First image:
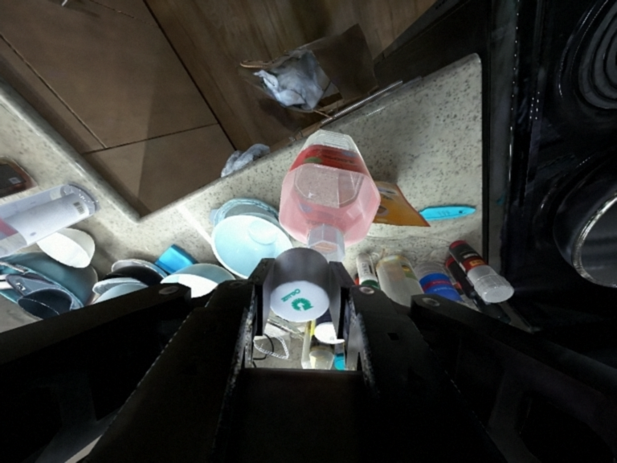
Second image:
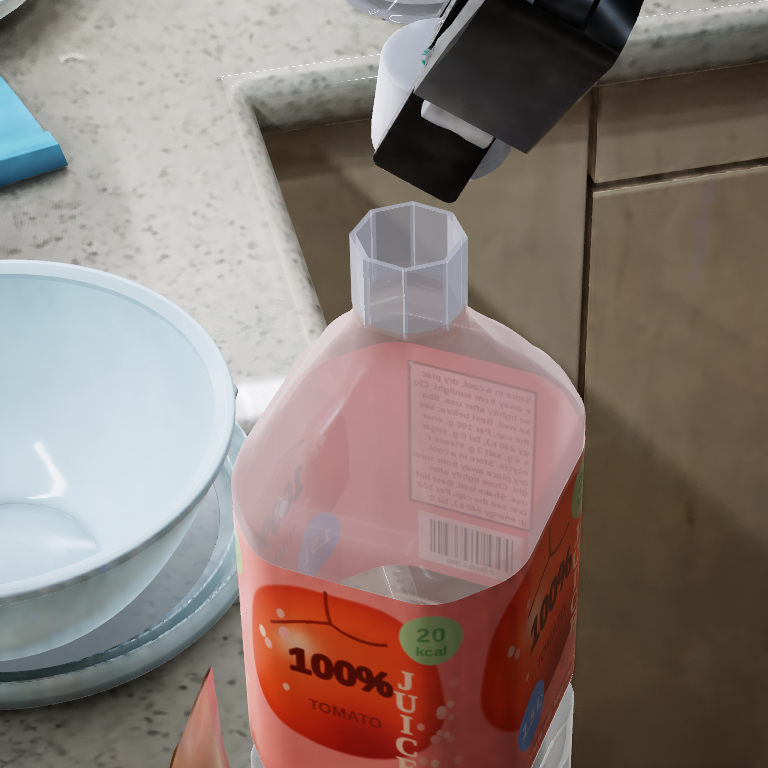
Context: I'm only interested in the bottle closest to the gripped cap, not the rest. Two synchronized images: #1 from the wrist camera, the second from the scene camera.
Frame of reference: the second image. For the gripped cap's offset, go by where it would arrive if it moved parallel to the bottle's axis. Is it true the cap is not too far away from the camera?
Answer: No

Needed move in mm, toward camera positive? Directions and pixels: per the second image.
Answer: 12 mm

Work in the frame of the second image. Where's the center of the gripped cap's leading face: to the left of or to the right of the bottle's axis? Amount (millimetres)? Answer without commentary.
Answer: 8 mm right

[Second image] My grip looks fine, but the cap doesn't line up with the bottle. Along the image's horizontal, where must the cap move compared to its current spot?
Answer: To the left of it.

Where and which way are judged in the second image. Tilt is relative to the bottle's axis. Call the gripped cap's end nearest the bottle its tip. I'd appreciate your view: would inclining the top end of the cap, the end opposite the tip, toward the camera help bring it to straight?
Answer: No

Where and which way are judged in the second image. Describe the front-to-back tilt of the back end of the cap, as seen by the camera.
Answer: Leaning toward the camera

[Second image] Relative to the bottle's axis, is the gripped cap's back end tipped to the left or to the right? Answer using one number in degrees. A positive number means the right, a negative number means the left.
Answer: 3

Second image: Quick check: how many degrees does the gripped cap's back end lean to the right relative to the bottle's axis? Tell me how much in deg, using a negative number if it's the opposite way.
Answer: 3
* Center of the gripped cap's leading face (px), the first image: [300, 270]
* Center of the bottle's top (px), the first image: [324, 256]
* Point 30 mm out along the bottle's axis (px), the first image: [322, 293]
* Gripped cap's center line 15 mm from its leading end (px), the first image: [300, 289]
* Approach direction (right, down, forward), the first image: [0.10, -0.56, 0.82]
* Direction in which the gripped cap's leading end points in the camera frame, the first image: [0.00, -0.50, 0.87]
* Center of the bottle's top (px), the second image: [408, 235]
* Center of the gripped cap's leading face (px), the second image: [441, 136]
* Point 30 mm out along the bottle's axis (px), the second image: [407, 127]
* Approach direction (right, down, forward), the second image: [0.02, 0.76, 0.65]
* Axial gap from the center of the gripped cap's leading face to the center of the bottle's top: 19 mm
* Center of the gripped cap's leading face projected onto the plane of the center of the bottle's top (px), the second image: [442, 205]
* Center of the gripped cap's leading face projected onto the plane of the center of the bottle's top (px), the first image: [304, 249]

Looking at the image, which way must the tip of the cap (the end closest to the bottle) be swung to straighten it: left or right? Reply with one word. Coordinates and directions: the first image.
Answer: right

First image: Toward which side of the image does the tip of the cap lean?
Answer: Left
